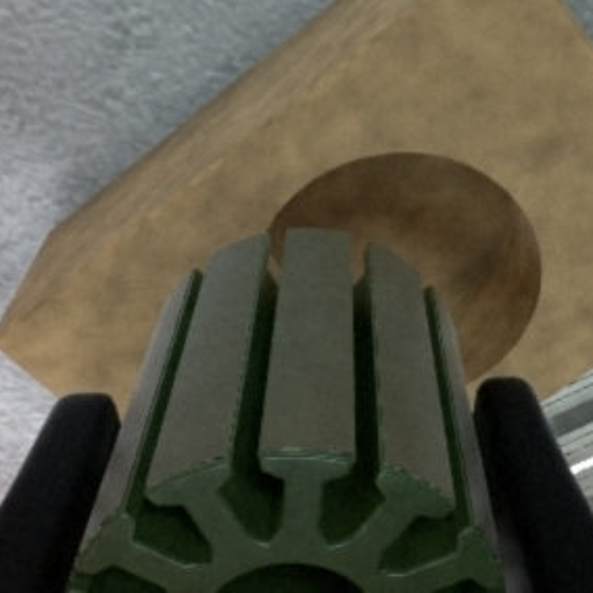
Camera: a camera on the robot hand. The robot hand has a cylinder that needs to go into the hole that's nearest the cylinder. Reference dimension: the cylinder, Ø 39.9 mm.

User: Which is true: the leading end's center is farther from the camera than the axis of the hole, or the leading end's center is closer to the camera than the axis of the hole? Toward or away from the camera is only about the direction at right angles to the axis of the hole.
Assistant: closer
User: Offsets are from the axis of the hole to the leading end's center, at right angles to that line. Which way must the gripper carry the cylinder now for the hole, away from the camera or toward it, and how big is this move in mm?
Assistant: Away from the camera, 2 mm.
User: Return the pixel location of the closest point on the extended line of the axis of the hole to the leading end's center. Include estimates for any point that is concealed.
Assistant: (412, 365)
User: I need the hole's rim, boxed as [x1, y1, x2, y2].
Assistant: [252, 152, 541, 403]
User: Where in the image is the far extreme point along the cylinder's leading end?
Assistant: (319, 482)
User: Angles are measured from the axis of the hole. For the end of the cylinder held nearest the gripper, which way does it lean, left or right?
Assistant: left
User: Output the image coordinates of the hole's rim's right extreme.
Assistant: (542, 273)
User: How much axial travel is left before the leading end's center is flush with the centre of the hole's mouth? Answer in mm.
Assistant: 21 mm
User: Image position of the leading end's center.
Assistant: (306, 362)
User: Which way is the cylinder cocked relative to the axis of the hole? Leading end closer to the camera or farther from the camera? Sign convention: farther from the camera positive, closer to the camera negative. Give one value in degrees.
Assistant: 1
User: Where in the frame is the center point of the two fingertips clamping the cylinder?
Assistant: (301, 430)
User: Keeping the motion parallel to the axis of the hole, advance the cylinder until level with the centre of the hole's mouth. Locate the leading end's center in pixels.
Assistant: (307, 282)
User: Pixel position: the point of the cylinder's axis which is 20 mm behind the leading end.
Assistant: (300, 464)
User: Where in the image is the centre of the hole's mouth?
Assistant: (399, 285)
